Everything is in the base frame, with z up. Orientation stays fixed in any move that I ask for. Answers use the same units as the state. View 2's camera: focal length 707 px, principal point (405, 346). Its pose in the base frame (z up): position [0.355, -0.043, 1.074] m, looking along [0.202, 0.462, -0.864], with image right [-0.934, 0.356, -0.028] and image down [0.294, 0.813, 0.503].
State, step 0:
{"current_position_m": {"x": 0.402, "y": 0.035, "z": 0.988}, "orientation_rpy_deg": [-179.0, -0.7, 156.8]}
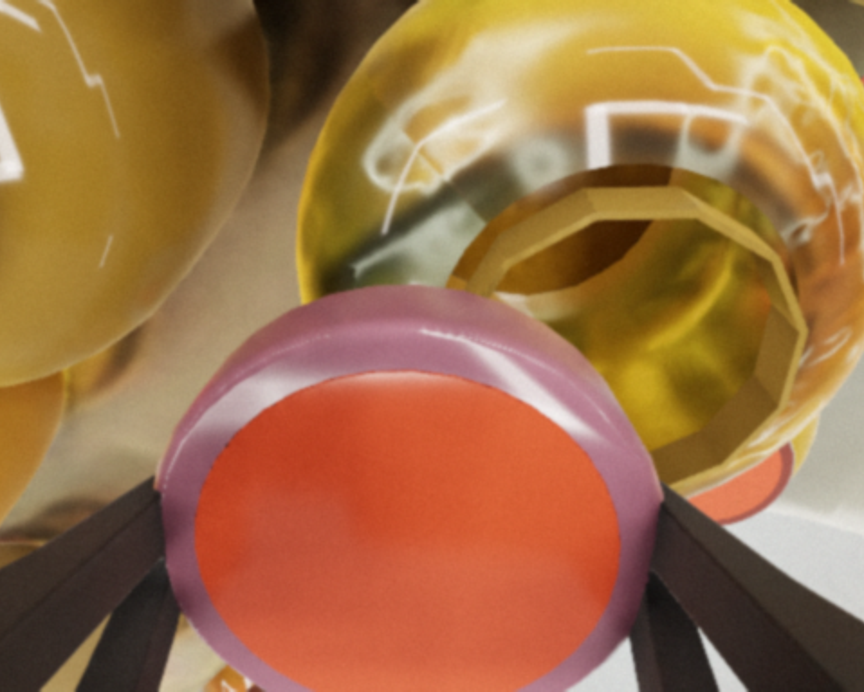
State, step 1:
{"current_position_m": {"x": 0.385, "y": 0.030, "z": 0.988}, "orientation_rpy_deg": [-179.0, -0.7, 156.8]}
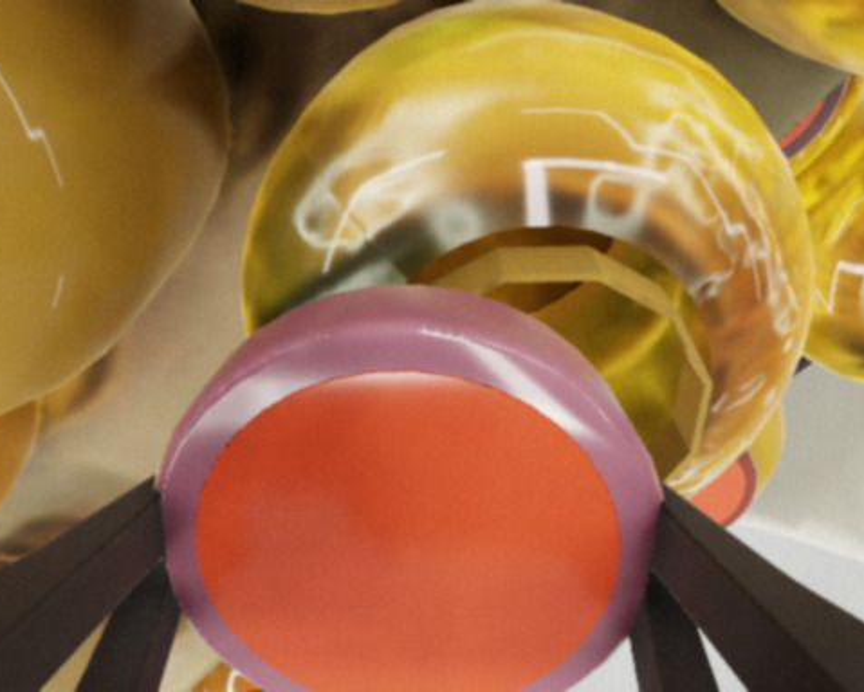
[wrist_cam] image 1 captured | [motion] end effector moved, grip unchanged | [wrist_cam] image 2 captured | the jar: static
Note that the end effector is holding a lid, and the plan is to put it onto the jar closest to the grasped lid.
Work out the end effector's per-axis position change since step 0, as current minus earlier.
{"x": -0.017, "y": -0.005, "z": 0.000}

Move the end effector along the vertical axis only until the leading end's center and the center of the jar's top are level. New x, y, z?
{"x": 0.385, "y": 0.030, "z": 0.966}

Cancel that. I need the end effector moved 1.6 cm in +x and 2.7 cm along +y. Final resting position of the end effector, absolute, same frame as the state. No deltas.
{"x": 0.401, "y": 0.057, "z": 0.988}
